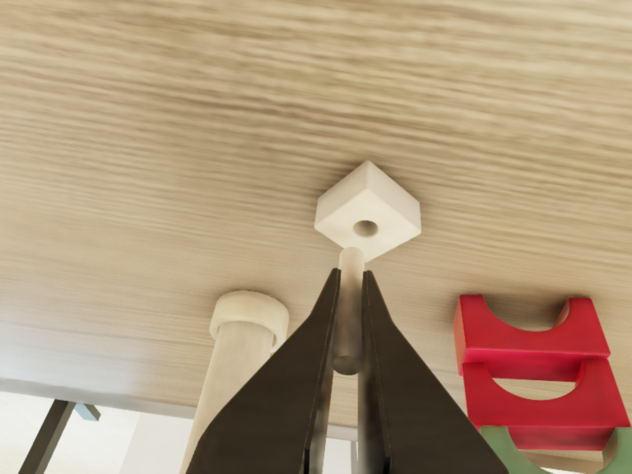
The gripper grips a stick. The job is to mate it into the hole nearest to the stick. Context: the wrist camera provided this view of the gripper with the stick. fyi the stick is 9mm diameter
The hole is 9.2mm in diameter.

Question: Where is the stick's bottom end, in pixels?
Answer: [352, 255]
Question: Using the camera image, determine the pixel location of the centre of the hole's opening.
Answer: [365, 229]
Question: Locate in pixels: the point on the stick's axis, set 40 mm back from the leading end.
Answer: [348, 341]
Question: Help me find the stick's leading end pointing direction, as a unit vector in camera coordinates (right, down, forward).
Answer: [0.09, -0.61, 0.79]
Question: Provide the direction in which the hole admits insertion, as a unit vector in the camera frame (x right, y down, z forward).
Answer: [0.10, -0.75, 0.66]
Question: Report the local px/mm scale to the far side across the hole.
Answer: 1.8
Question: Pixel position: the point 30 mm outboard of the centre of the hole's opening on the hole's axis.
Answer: [362, 296]
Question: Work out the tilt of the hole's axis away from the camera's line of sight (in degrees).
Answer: 47°
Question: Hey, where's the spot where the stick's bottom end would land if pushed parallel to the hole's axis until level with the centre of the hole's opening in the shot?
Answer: [353, 235]
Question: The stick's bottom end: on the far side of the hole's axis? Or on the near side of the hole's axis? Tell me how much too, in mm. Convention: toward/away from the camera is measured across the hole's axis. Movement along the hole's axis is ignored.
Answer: Far side, 4 mm
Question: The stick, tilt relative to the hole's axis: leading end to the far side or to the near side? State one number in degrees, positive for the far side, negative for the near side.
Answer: +11
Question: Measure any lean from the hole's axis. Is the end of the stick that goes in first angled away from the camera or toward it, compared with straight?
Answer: away
